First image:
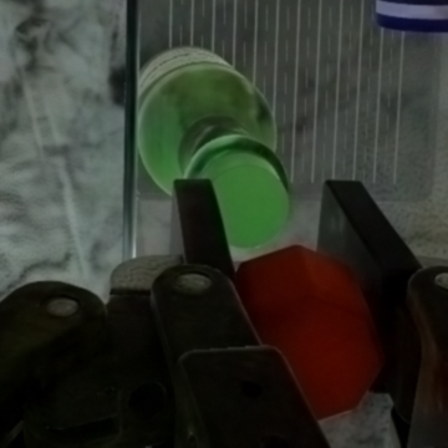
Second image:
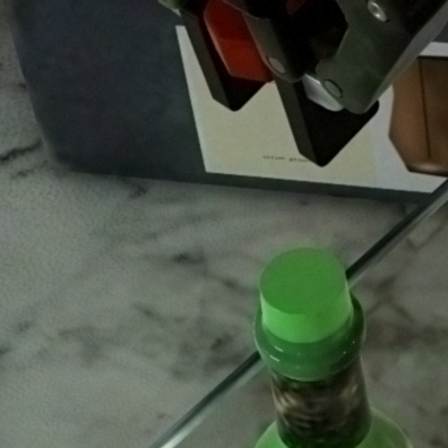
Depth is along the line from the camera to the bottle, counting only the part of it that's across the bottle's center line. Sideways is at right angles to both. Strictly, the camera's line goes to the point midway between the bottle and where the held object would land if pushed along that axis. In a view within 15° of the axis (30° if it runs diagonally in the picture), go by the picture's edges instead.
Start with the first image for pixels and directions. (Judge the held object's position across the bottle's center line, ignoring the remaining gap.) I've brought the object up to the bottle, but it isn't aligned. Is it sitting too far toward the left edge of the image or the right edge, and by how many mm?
The left edge, 2.1 mm
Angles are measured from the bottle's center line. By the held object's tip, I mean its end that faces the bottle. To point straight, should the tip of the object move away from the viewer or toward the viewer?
away
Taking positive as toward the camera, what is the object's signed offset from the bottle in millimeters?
+7.0 mm
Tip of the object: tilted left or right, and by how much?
Right by 5°
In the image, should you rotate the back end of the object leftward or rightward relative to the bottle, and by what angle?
Rightward, 5°
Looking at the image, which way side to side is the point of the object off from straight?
Right
